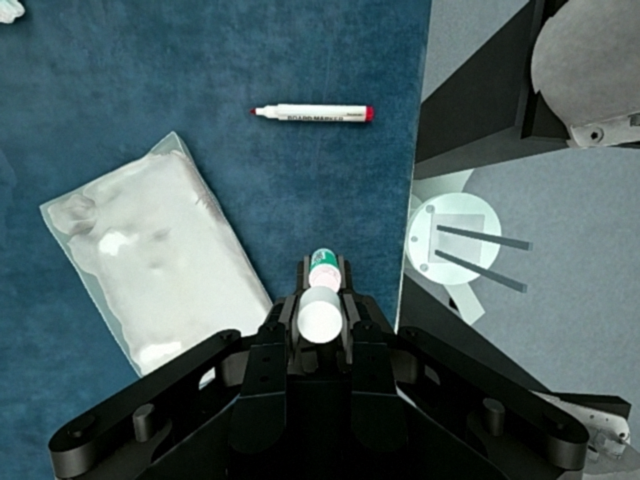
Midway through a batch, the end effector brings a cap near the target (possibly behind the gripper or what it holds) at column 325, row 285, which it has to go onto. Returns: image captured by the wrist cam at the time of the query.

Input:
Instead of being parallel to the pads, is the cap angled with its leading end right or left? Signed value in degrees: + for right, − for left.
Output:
0.2

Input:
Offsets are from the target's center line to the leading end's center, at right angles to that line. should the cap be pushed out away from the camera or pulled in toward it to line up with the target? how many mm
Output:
pulled in toward the camera, 4.2 mm

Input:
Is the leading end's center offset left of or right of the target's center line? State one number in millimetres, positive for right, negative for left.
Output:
-4.8

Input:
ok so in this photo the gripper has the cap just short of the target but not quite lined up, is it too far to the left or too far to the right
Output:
too far to the left

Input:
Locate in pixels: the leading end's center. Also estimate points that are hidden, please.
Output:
(319, 304)

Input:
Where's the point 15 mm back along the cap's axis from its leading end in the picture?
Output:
(319, 315)

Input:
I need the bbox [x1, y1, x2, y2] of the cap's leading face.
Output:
[299, 285, 340, 323]

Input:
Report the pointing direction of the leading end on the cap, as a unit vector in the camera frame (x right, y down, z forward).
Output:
[0.00, -0.17, 0.98]

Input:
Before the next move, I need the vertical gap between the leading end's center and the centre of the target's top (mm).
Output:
24.5 mm

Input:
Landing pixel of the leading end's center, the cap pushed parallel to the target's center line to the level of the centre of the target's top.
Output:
(319, 291)

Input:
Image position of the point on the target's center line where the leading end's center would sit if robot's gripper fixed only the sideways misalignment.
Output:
(326, 297)
